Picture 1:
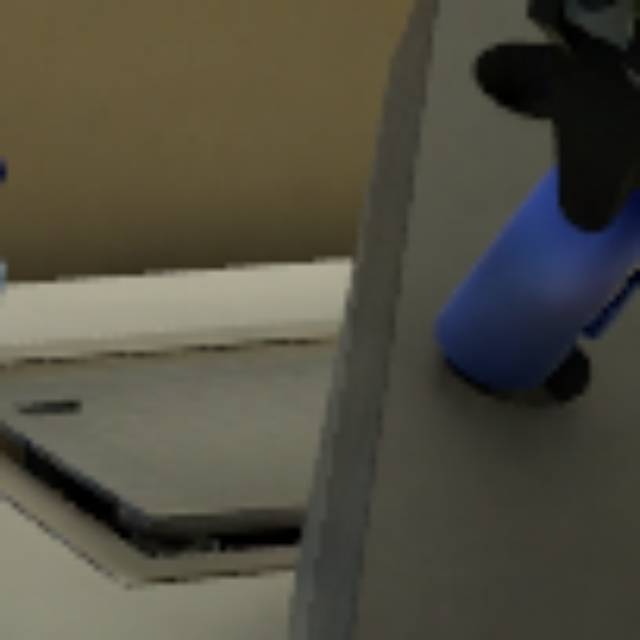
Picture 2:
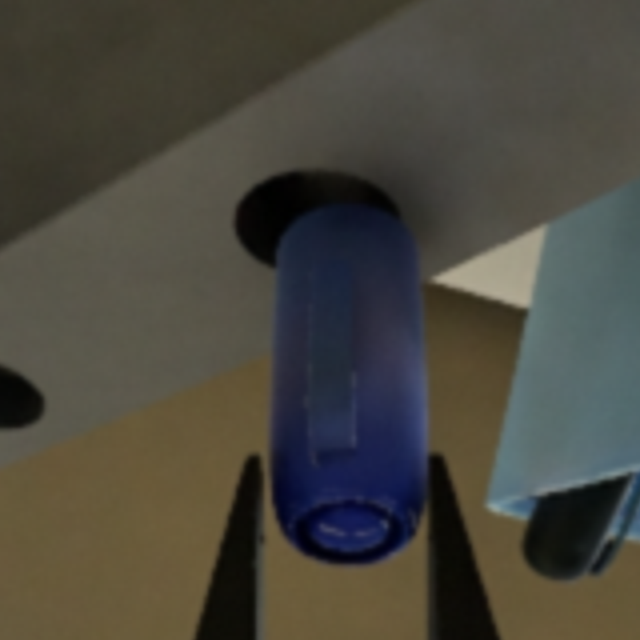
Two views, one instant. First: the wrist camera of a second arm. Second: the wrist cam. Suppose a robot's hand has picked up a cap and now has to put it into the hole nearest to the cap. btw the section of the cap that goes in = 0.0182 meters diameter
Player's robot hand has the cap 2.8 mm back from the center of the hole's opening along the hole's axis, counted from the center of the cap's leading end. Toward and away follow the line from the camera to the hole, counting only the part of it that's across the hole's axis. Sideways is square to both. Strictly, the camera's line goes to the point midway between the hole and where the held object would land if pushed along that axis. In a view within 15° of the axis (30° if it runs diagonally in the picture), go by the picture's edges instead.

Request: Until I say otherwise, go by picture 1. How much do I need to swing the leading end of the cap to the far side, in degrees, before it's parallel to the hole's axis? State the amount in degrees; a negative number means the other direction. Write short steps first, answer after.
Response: If it were straight, the cap would be seen about 51° from end-on
It's seen about 47° from end-on
Its tail end leans 51 - 47 = 4° to the near side, so its leading end points to the far side
=> -4
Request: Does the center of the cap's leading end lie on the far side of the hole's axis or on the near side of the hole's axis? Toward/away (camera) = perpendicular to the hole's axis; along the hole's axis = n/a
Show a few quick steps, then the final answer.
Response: Picture 1: leading end at (493, 344), hole at (515, 357)
Picture 2: leading end at (348, 254), hole at (318, 227)
Let g be the gap along the axis, d the offset away from picture 1's camera, and s the offset to the right in picture 1
s ≈ -3.6 mm
In picture 1 it looks 0.6 mm out along the axis: 0.78 g + 0.63 d = 0.6
In picture 2 it looks 4.0 mm across the axis (right is positive): -0.88 d - 0.48 s = 4.0
Solving: g = 2.9 mm, d = -2.6 mm
=> Near side
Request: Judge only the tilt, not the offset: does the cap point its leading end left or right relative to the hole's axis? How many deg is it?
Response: Left, 8°
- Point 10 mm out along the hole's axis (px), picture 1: (539, 310)
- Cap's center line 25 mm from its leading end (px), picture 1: (575, 241)
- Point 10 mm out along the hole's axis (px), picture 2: (315, 288)
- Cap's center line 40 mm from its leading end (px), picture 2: (348, 504)
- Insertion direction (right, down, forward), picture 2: [-0.02, -0.65, 0.76]
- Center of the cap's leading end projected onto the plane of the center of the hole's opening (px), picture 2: (348, 238)
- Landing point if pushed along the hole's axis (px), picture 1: (486, 358)
